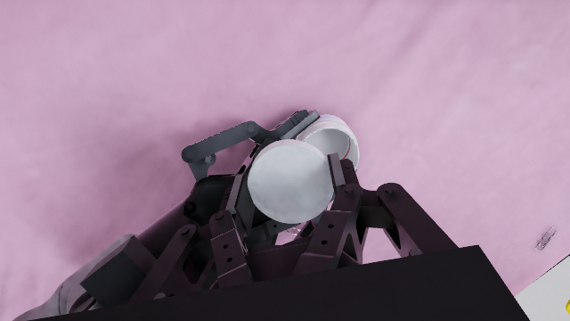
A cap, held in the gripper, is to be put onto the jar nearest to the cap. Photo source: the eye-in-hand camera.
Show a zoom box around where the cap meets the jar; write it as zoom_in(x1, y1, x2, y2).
zoom_in(170, 60, 400, 290)
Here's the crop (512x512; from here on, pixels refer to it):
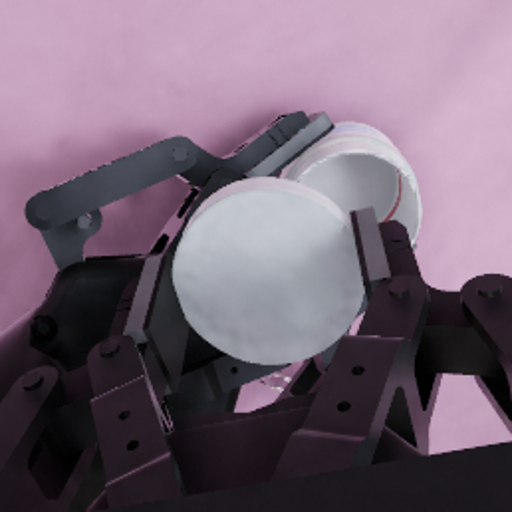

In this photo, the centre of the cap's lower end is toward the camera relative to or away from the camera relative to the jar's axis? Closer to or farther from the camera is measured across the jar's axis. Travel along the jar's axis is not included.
Away

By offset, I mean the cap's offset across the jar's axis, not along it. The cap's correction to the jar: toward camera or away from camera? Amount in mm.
Toward camera, 3 mm.

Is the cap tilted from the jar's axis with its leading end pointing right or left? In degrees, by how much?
Right, 3°

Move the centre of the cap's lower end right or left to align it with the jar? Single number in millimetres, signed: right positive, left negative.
27

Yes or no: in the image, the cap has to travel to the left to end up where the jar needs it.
No

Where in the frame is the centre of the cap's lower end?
(269, 263)

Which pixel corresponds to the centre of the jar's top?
(351, 217)

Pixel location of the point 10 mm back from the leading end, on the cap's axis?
(267, 277)

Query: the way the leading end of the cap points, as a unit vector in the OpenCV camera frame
[0.09, -0.35, 0.93]

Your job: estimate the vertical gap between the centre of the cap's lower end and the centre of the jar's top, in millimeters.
27 mm

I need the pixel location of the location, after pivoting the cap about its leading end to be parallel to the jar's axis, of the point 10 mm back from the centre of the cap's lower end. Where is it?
(269, 275)

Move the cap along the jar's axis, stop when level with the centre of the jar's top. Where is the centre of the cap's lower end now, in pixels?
(271, 235)
